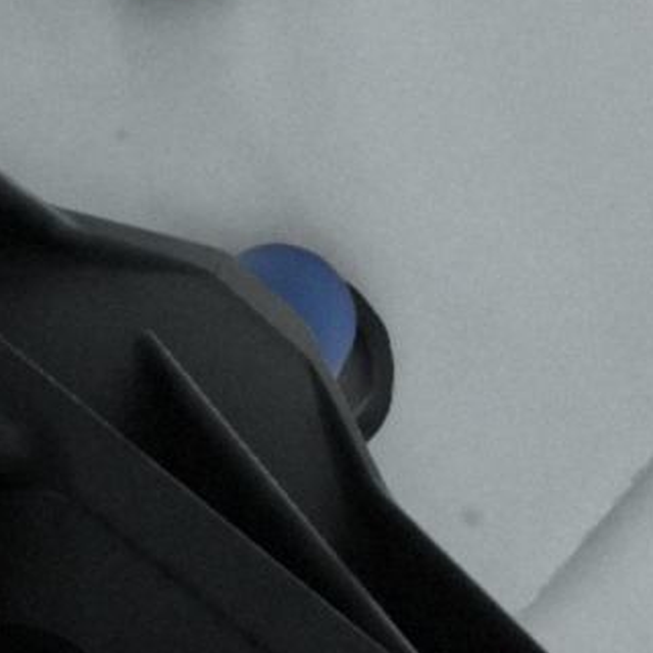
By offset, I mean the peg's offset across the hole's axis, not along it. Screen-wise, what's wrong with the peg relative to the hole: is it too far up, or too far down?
It's too far up on the screen.
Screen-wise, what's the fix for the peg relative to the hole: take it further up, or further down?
Take it further down on the screen.
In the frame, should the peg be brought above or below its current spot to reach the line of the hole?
Below
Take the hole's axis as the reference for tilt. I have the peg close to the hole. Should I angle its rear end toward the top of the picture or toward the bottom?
Top
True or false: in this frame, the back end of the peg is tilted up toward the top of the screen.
False
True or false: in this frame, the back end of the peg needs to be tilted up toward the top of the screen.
True
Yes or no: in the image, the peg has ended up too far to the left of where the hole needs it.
Yes
